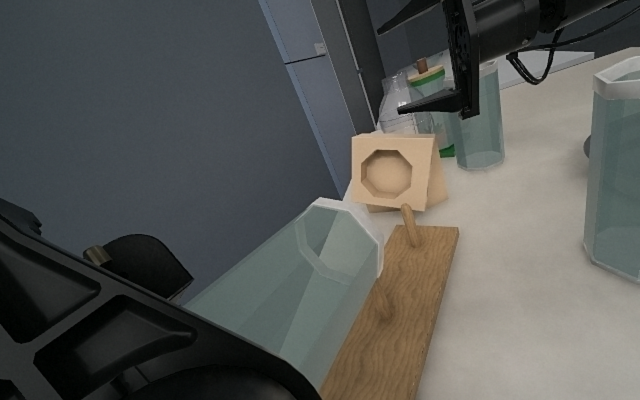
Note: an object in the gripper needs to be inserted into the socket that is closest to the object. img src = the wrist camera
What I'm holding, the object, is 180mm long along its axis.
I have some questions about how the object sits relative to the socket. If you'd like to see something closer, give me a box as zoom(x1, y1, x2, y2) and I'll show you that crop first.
zoom(230, 60, 490, 320)
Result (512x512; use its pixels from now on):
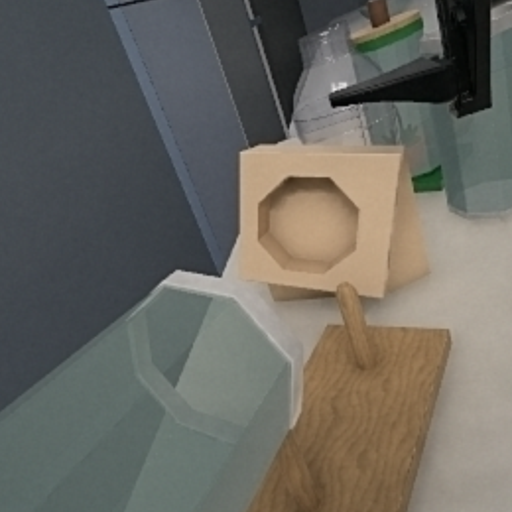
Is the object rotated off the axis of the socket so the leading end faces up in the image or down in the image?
Up
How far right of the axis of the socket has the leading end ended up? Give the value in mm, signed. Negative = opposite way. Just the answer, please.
6.3
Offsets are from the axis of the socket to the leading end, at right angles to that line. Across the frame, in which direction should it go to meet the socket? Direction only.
left
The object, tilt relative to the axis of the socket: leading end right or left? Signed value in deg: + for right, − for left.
5
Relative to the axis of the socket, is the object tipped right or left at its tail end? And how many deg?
Left, 5°
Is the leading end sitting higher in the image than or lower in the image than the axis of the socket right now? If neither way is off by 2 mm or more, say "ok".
Lower
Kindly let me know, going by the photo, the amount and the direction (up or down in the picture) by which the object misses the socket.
Down, 4.7 mm
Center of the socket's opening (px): (305, 226)
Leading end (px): (216, 354)
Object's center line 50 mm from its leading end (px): (153, 428)
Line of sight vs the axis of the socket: 19°
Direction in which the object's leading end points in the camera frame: [0.52, -0.41, 0.75]
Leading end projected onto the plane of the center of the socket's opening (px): (312, 232)
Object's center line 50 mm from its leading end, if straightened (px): (163, 421)
